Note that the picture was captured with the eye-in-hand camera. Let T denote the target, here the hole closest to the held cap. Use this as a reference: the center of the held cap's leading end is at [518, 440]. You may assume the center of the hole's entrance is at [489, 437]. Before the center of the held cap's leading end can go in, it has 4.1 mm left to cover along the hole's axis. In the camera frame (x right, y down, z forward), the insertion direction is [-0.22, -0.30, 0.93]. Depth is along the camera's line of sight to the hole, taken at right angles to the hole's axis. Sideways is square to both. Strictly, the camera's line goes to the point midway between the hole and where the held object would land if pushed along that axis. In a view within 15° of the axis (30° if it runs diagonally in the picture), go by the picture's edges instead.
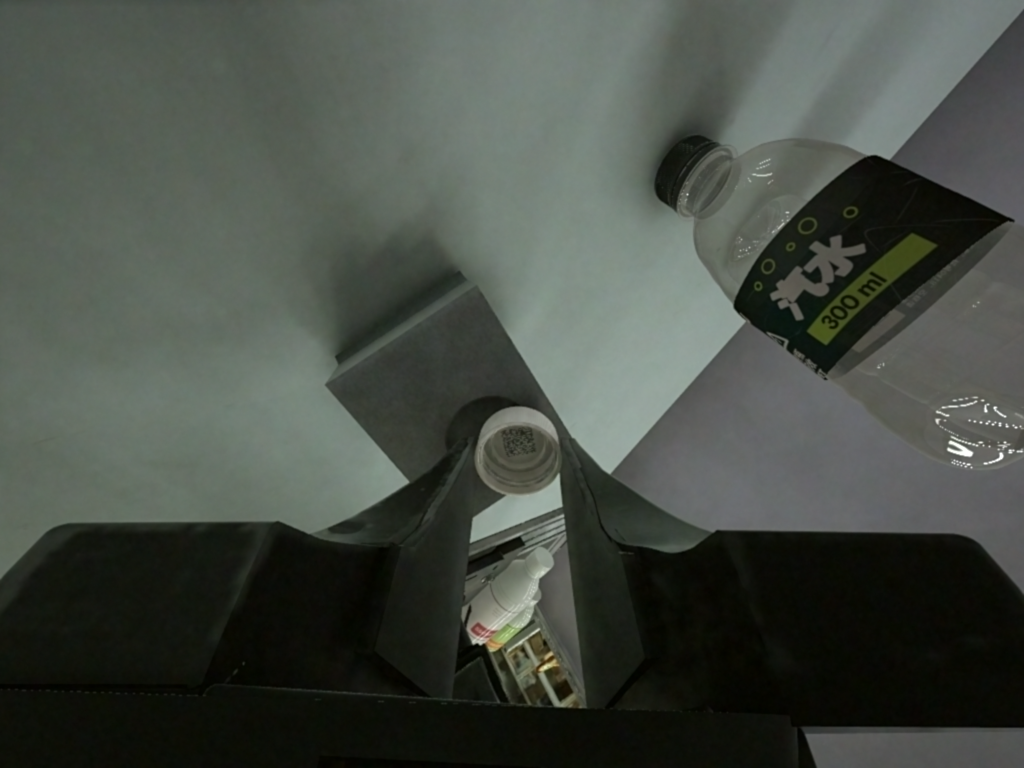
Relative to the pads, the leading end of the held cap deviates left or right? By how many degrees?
0 deg

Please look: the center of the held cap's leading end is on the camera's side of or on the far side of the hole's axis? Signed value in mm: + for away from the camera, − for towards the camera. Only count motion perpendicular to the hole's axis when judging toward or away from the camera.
+4.2

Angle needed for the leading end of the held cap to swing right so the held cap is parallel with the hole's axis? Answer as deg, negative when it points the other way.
-15
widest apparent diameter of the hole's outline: 89 px
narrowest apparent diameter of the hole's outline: 79 px
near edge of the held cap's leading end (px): [503, 407]
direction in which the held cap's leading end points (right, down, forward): [0.03, -0.38, 0.93]
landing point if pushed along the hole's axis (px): [516, 435]
